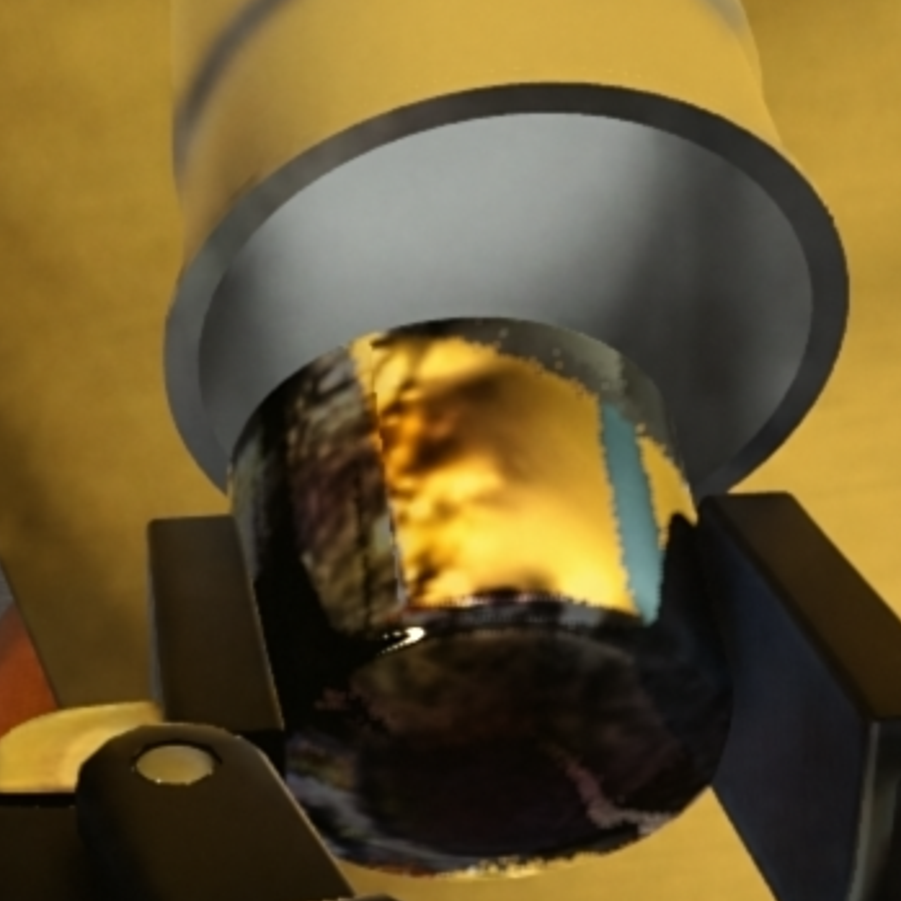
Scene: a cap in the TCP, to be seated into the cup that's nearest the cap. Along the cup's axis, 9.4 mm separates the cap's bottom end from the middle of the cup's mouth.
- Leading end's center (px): [447, 467]
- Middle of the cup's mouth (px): [496, 349]
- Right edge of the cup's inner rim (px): [810, 295]
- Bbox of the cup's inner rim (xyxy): [198, 106, 805, 546]
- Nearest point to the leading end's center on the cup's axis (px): [510, 426]
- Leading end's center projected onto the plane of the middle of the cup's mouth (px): [436, 390]
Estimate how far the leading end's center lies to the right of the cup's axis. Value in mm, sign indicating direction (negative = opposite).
-5.6
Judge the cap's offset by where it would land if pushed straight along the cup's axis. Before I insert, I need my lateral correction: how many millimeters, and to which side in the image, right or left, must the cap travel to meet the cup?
5.6 mm, right
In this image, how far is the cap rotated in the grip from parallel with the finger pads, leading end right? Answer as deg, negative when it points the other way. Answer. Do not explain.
2.4
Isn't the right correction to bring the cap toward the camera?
Yes
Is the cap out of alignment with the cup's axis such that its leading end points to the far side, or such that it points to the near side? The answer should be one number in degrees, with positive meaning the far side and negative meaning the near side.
-1.5
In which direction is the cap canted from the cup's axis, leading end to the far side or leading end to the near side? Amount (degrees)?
1.5° to the near side
